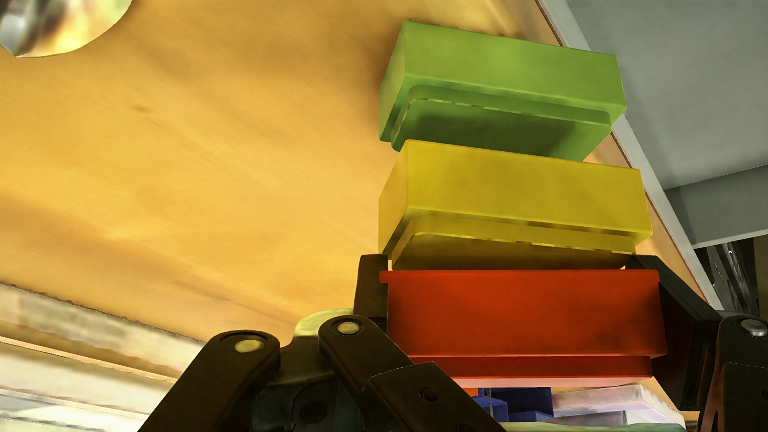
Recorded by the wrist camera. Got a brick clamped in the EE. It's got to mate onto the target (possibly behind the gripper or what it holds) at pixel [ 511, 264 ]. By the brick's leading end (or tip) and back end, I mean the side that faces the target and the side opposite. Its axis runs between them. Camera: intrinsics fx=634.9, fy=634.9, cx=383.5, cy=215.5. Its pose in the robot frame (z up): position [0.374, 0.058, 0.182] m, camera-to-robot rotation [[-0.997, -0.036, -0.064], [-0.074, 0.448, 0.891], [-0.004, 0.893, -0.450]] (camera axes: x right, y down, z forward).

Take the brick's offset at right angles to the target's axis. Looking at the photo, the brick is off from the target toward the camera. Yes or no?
Yes
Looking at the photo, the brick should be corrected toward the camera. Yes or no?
No
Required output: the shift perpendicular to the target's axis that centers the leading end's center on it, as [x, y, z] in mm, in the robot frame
[-2.2, 1.3, 0.0]
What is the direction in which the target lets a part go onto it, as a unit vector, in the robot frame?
[0.00, 0.00, -1.00]
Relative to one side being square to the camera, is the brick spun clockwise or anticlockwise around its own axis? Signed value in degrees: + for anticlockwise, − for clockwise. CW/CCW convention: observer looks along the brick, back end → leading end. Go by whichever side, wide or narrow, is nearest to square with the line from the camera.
-12
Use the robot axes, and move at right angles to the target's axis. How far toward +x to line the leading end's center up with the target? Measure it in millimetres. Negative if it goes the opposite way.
-2.2
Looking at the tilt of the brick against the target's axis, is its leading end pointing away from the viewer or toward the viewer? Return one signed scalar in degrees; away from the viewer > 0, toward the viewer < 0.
-7
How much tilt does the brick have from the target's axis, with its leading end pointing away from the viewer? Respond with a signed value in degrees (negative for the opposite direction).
-7
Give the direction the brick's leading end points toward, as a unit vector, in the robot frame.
[0.02, -0.13, -0.99]
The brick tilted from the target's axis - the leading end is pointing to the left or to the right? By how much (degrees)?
right, 1 deg
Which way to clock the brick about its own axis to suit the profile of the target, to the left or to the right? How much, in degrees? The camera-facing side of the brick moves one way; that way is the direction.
right, 12 deg
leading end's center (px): (506, 285)
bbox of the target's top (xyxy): [388, 231, 643, 291]
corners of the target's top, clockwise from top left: (414, 231), (643, 254), (589, 291), (388, 273)
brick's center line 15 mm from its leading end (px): (510, 345)
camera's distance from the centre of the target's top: 16.7 cm
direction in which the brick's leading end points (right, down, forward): [-0.01, -0.94, 0.33]
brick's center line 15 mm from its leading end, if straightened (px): (511, 344)
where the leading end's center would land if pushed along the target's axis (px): (504, 262)
